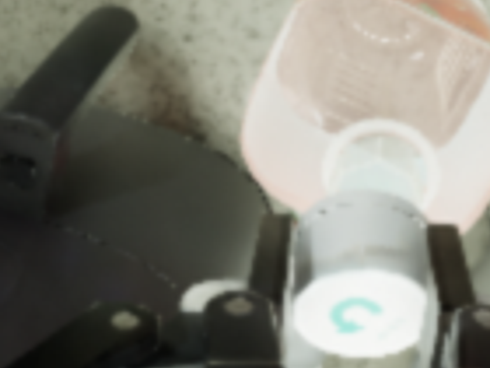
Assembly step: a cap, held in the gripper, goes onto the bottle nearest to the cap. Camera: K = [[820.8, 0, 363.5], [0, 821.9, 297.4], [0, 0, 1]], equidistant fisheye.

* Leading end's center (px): (364, 238)
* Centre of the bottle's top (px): (373, 204)
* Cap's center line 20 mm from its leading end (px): (363, 306)
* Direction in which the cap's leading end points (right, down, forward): [0.01, -0.76, 0.65]
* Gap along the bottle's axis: 2.53 cm
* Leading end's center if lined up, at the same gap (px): (370, 250)
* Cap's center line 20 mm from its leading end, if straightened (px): (360, 282)
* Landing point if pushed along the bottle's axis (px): (368, 193)

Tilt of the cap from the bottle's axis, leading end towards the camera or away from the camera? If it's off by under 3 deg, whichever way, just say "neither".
Towards

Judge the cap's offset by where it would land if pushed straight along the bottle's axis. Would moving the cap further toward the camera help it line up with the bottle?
No

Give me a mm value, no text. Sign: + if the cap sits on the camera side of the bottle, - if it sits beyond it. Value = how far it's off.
2.9
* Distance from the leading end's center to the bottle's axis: 0.34 cm
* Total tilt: 19 deg
